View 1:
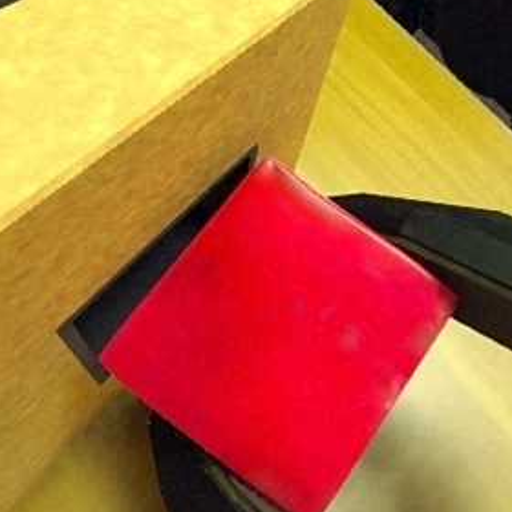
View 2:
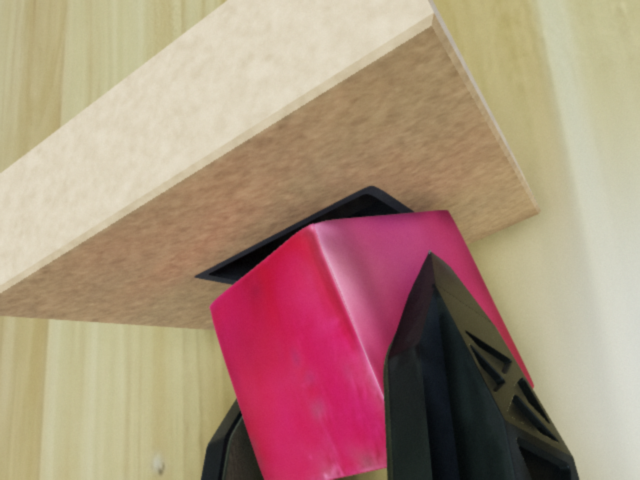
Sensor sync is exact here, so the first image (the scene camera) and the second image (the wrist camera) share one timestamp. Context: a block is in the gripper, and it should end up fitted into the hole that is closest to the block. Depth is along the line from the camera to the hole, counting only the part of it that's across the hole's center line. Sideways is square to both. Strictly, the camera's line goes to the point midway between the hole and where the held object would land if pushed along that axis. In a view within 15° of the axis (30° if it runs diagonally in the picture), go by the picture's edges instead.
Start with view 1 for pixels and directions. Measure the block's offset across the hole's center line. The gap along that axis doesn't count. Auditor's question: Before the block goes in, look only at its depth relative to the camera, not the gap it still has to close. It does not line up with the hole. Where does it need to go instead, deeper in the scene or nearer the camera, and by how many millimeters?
Deeper in the scene, 8.1 mm
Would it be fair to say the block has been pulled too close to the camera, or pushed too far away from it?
pulled
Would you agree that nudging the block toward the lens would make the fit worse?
Yes
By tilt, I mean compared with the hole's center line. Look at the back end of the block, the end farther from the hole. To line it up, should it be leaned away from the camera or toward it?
Toward it
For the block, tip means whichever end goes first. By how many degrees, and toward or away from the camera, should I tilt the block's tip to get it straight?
7 degrees, away from the camera.
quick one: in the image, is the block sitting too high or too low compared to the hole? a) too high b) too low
a
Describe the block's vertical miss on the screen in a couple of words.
Too far up
